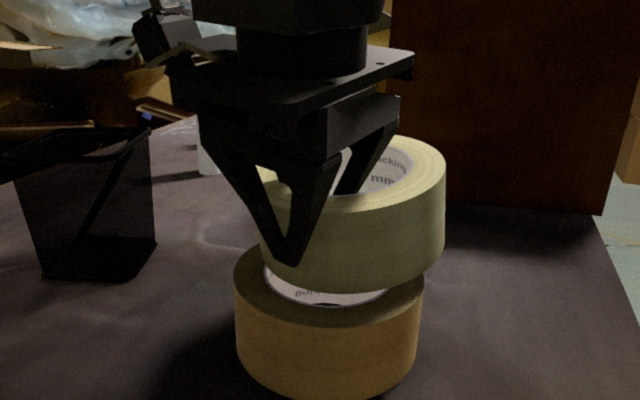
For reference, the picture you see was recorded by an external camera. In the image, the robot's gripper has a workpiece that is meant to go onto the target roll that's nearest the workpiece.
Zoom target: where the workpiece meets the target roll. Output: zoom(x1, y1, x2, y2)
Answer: zoom(230, 30, 600, 400)
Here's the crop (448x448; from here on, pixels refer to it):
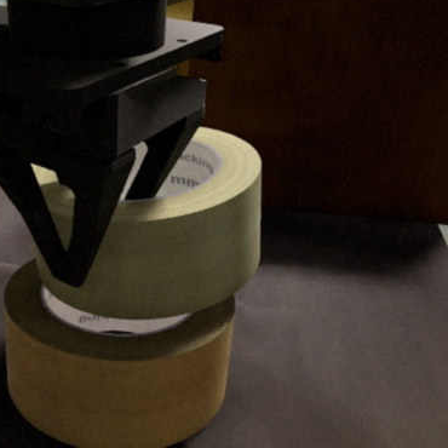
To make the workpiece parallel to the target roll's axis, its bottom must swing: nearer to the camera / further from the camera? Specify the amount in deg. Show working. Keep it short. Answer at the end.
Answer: Bottom at (147, 251)
30 mm back along its center line: (142, 198)
If it were straight, that would be at (150, 196)
The difference has a component of 2.0 px nearer to the camera
At about 0.74 px/mm, that's 2.0 / 0.74 = 2.7 mm
Its rear end leans asin(2.7 / 30) = 5° that way, so its bottom points further from the camera
Final answer: 5° nearer
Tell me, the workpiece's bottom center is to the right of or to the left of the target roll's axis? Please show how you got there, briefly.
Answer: Bottom at (147, 251), target roll at (119, 290)
Gap along the axis ≈ 12.8 mm
Pushed straight on, it lands at (145, 273)
Its miss has a component of 25.3 px to the right
Scale that way ≈ 1.98 px/mm
Offset = 25.3 / 1.98 = 12.8 mm
Final answer: Right
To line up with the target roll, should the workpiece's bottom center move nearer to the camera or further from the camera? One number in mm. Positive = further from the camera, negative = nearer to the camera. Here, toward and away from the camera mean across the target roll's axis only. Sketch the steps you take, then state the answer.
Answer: Bottom at (147, 251), target roll at (119, 290)
Gap along the axis ≈ 12.8 mm
Pushed straight on, it lands at (145, 273)
Its miss has a component of 18.6 px further from the camera
Scale that way ≈ 0.98 px/mm
Offset = 18.6 / 0.98 = 19.0 mm
Final answer: -19.0
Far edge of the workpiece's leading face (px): (146, 201)
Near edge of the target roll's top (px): (112, 360)
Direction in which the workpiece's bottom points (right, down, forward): [0.10, 0.89, 0.45]
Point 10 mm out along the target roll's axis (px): (120, 272)
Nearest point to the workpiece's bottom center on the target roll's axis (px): (120, 267)
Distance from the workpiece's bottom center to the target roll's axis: 22.9 mm
